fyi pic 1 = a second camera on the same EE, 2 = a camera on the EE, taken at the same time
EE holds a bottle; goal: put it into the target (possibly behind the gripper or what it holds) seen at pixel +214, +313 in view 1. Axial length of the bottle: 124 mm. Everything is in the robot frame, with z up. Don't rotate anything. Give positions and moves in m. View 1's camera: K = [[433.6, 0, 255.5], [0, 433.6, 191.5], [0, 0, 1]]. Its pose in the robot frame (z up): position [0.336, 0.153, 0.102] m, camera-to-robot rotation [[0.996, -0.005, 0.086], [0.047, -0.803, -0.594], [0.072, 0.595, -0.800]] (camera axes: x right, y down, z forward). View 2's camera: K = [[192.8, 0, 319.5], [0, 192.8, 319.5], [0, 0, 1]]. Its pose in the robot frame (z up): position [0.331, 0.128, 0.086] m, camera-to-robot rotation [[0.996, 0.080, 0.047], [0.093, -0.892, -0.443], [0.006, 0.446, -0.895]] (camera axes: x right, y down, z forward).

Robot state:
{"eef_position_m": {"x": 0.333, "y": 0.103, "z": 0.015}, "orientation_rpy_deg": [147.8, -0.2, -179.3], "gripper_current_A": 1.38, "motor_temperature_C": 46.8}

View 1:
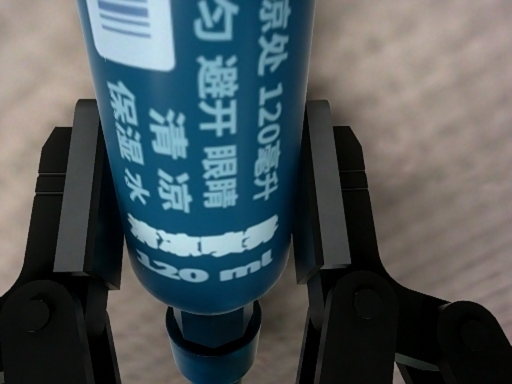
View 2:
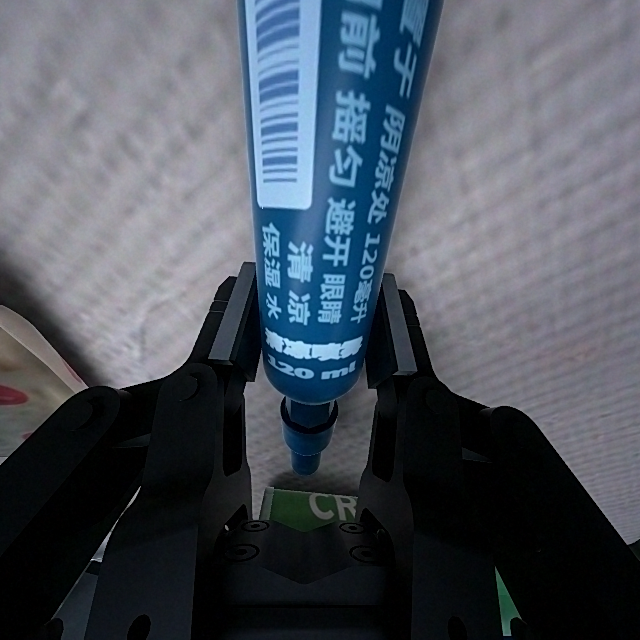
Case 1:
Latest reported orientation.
[147.8, -0.2, -179.3]
